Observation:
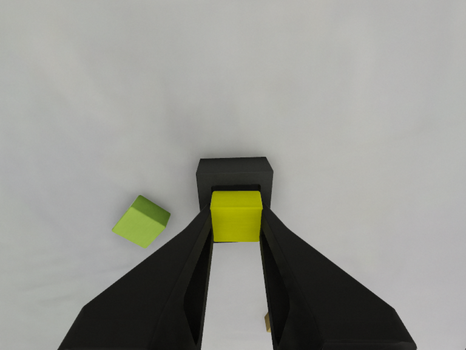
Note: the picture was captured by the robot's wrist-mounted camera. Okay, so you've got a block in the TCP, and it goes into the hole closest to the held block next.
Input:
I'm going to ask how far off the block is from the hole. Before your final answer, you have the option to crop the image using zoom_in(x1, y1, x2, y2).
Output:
zoom_in(170, 150, 270, 250)
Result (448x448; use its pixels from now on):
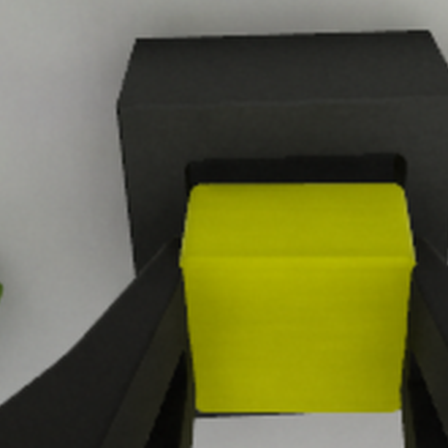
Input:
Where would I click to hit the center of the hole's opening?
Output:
(296, 249)
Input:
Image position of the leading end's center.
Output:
(297, 260)
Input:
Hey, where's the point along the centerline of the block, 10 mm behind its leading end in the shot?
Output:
(297, 314)
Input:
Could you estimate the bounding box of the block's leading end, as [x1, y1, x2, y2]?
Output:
[189, 180, 404, 330]
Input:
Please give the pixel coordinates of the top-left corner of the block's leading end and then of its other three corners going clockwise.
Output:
(189, 180), (404, 180), (392, 330), (203, 330)
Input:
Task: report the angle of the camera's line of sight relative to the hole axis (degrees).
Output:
36
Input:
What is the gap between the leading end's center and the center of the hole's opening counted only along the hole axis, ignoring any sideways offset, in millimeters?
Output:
2.5
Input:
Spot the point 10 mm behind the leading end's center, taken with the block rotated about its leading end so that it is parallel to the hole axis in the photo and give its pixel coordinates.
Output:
(301, 306)
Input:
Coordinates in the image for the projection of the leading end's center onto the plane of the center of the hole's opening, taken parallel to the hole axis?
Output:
(296, 249)
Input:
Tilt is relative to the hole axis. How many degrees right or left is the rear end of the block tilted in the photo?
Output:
4° left.
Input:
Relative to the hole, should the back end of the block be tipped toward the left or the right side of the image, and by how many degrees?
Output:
Toward the right side, 4 degrees
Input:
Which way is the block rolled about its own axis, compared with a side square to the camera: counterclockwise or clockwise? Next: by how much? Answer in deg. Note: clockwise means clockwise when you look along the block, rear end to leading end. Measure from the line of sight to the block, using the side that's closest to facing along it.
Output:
0°
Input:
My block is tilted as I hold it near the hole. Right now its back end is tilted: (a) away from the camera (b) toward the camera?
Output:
a
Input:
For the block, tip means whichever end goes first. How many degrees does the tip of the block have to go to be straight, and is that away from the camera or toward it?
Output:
7°, away from the camera
